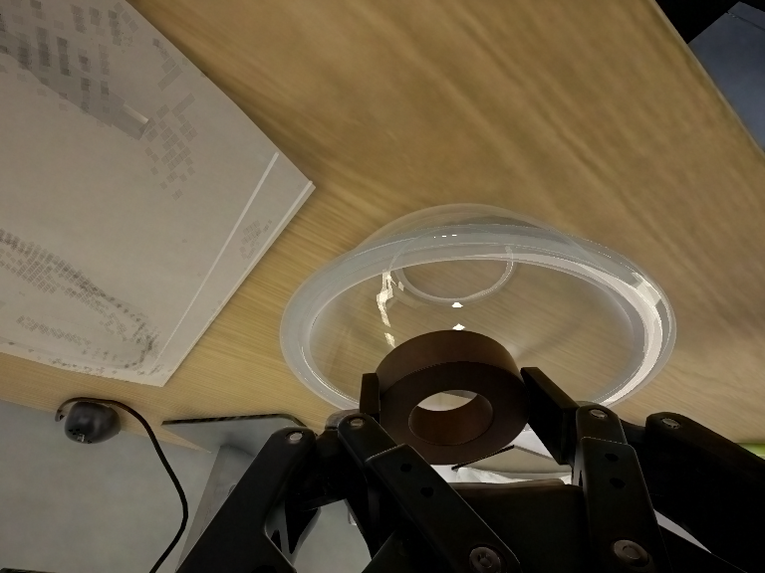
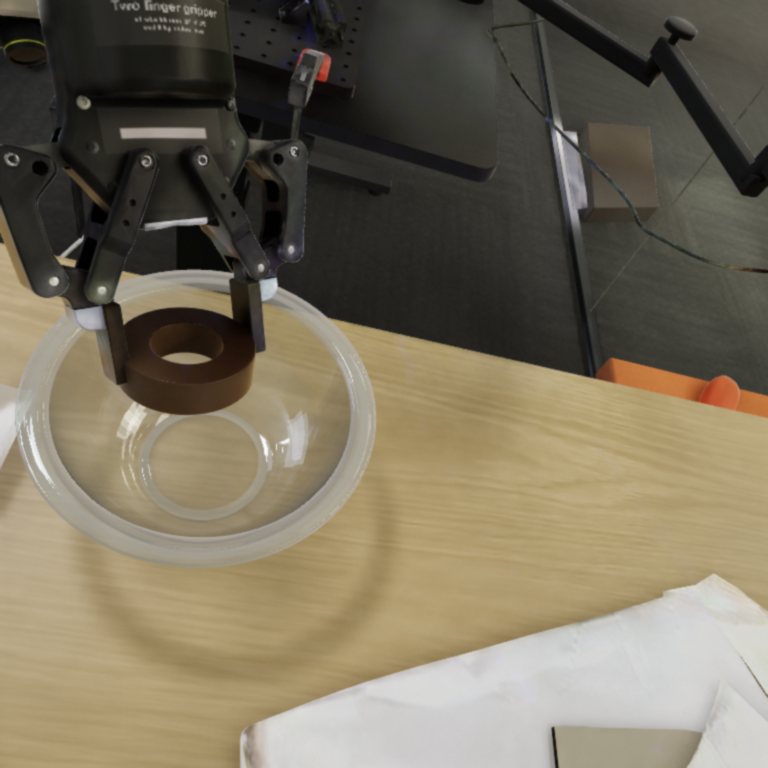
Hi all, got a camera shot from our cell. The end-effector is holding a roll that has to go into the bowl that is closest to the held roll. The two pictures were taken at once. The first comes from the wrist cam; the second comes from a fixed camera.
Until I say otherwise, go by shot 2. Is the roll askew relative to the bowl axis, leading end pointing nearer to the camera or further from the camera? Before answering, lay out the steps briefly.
If it were straight, the roll would be seen about 35° from end-on
It's seen about 53° from end-on
Its tail end leans 53 - 35 = 18° further from the camera, so its leading end points nearer to the camera
Answer: nearer
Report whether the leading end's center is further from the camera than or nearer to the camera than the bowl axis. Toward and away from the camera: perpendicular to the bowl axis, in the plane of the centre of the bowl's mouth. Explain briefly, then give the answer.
Shot 2: leading end at [186, 373], bowl at [210, 394]
Shot 1: leading end at [443, 384], bowl at [459, 373]
Let g be the gap along the axis, d the offset away from shot 2's camera, and s the offset to the right in shot 2
s ≈ -12.3 mm
In shot 2 it looks 9.7 mm out along the axis: 0.54 g + 0.84 d + 0.03 s = 9.7
In shot 1 it looks 5.2 mm out along the axis: 0.88 g - 0.38 d + 0.27 s = 5.2
Solving: g = 11.6 mm, d = 4.5 mm
Answer: further
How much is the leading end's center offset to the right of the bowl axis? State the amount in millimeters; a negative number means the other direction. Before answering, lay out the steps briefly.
Leading end at [186, 373], bowl at [210, 394]
Gap along the axis ≈ 11.6 mm
Pushed straight in, it lands at [186, 386]
Its miss has a component of 24.7 px to the left
Scale that way ≈ 2.01 px/mm
Offset = 24.7 / 2.01 = 12.3 mm
Answer: -12.3
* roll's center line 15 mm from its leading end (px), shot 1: [449, 412]
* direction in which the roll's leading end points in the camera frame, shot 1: [-0.03, -0.54, 0.84]
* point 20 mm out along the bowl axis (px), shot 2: [212, 372]
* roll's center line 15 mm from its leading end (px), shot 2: [187, 348]
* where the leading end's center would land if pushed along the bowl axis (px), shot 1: [443, 362]
